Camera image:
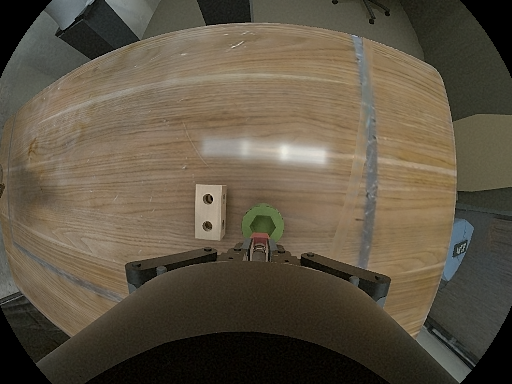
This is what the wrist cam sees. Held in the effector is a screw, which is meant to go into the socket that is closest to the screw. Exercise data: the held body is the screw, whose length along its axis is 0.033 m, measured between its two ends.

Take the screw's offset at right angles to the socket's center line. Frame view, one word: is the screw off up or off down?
down
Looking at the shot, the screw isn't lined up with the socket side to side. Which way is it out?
Left
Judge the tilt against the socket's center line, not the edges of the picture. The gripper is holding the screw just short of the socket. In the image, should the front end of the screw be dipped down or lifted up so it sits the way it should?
down
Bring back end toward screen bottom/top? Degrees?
Toward screen top, 5.2°
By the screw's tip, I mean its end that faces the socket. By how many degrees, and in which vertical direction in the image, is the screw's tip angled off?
5.2° up
